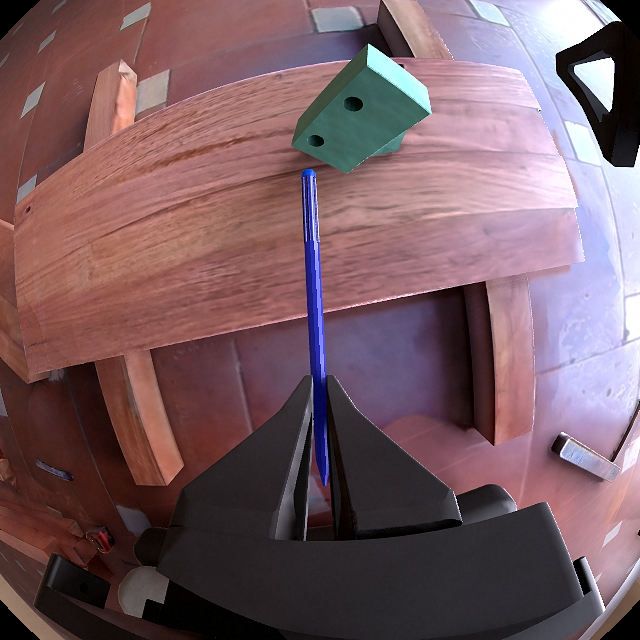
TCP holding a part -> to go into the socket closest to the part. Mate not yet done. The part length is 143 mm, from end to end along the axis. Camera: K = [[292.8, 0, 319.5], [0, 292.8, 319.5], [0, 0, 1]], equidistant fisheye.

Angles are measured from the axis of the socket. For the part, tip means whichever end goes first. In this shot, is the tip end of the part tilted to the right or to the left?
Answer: It's tilted to the left.
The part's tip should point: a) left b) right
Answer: b
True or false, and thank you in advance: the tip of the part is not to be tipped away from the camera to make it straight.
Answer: False
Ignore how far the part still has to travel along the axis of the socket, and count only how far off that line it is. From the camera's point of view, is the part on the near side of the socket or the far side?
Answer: The near side.
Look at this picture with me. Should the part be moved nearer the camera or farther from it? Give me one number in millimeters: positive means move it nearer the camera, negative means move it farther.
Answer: -7.5 mm
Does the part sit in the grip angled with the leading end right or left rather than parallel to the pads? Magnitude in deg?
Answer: left, 3 deg
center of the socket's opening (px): [315, 141]
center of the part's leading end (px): [308, 171]
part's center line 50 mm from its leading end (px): [313, 272]
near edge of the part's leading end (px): [309, 167]
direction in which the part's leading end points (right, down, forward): [-0.05, -1.00, 0.08]
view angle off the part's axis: 56 deg
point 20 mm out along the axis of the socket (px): [310, 166]
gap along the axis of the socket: 29.8 mm
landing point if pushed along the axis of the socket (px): [316, 131]
